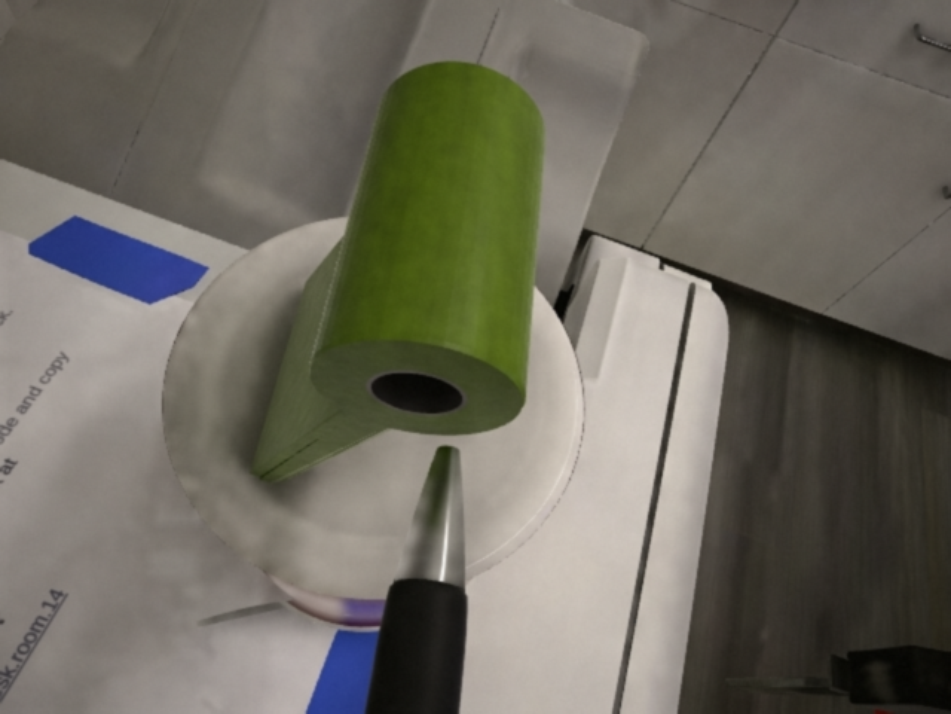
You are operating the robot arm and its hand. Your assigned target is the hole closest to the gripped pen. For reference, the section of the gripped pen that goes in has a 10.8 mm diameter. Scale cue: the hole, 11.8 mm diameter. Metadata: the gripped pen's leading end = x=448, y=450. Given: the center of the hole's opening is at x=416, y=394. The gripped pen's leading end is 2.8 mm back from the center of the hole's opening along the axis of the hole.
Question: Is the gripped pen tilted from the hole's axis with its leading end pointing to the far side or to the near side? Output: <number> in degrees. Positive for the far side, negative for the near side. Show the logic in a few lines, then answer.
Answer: If it were straight, the gripped pen would be seen about 70° from end-on
It's seen about 66° from end-on
Its rear end leans 70 - 66 = 4° to the near side, so its leading end points to the far side
Final answer: 4
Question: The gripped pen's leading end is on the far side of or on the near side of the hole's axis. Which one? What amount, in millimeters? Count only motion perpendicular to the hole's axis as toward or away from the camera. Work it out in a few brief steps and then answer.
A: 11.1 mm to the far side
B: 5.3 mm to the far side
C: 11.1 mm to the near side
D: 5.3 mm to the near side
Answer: Leading end at x=448, y=450, hole at x=416, y=394
Gap along the axis ≈ 2.8 mm
Pushed straight in, it lands at x=451, y=431
Its miss has a component of 32.0 px to the far side
Scale that way ≈ 2.87 px/mm
Offset = 32.0 / 2.87 = 11.1 mm
Final answer: A
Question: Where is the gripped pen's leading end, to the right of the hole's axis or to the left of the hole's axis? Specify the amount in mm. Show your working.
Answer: Leading end at x=448, y=450, hole at x=416, y=394
Gap along the axis ≈ 2.8 mm
Pushed straight in, it lands at x=451, y=431
Its miss has a component of 39.2 px right
Scale that way ≈ 7.34 px/mm
Offset = 39.2 / 7.34 = 5.3 mm
Final answer: right, 5.3 mm
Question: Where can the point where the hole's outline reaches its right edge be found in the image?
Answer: x=462, y=401
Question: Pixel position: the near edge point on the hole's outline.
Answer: x=418, y=374
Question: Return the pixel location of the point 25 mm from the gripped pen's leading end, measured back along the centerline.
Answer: x=422, y=640
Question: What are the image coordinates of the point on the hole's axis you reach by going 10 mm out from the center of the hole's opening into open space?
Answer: x=404, y=469
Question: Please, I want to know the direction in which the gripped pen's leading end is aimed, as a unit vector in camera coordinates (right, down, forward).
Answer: [0.10, -0.83, 0.54]
